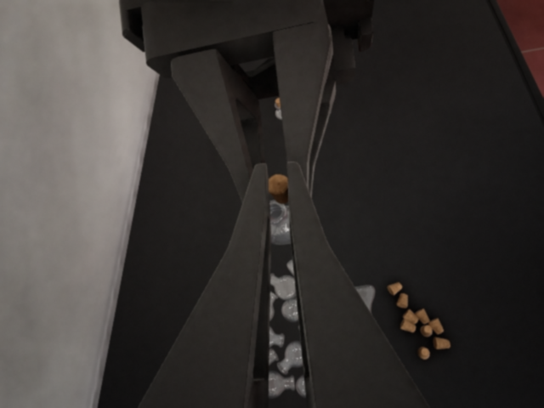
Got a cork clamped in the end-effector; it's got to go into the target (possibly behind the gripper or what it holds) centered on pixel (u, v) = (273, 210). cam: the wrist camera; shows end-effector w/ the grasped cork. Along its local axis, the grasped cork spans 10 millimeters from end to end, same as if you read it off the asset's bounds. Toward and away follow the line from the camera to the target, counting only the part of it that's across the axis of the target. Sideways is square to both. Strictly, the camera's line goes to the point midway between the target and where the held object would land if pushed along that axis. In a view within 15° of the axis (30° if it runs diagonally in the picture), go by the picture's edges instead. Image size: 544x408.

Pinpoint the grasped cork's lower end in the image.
[283, 198]

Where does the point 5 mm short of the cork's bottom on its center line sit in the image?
[280, 191]

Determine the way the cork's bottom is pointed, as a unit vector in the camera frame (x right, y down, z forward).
[0.23, 0.45, 0.86]

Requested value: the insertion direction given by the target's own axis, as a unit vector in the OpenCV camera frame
[0.23, 0.45, 0.86]

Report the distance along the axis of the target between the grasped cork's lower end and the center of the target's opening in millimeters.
19.2 mm

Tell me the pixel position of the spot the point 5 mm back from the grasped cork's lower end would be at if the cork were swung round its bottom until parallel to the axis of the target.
[280, 191]

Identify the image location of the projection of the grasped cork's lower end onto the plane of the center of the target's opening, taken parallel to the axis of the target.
[293, 220]

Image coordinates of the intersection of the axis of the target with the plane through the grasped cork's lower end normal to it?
[260, 187]

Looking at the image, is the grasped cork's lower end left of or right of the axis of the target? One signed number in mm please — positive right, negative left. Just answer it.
+5.5

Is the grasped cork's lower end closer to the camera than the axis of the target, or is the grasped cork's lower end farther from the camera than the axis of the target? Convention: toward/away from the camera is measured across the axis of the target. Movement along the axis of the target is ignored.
closer

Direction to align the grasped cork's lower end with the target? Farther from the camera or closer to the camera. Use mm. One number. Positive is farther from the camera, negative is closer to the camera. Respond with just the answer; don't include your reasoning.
+7.9
